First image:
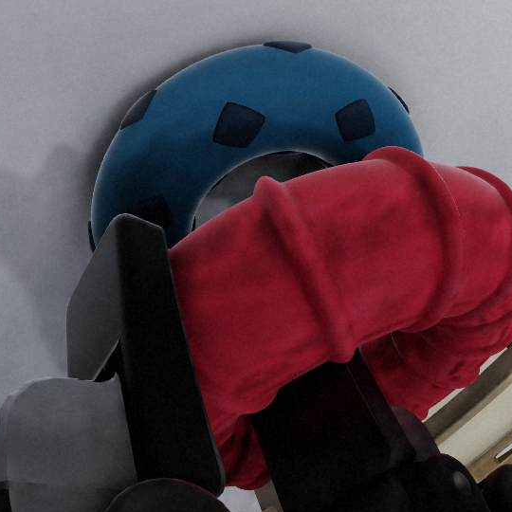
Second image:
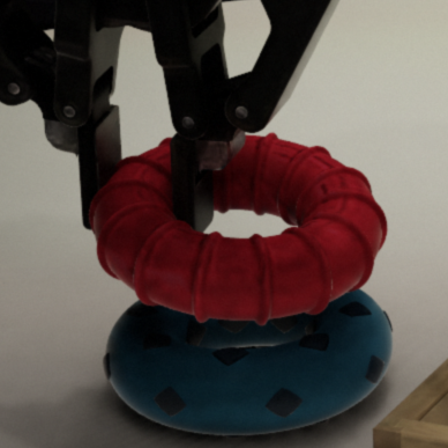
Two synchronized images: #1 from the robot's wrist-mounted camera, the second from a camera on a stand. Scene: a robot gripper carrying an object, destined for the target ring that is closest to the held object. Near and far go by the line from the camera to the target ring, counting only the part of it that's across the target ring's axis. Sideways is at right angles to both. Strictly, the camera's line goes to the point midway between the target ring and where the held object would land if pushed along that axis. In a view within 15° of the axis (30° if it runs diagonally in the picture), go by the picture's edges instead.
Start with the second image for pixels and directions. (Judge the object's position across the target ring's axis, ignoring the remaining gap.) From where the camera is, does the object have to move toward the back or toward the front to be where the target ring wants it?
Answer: back
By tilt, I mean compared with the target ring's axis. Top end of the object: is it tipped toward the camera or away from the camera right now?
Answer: toward
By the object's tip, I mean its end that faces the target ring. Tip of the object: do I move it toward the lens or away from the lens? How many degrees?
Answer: Toward the lens, 11°
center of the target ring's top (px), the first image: (289, 253)
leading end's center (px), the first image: (304, 307)
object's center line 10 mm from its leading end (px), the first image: (322, 343)
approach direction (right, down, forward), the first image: [-0.32, -0.49, 0.81]
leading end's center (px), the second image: (237, 260)
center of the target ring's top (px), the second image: (247, 307)
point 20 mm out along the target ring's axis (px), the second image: (243, 251)
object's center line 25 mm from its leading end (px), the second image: (239, 195)
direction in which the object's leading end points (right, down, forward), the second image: [-0.07, 0.86, 0.50]
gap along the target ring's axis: 18 mm
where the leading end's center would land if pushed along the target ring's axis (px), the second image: (240, 310)
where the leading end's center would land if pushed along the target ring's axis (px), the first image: (278, 261)
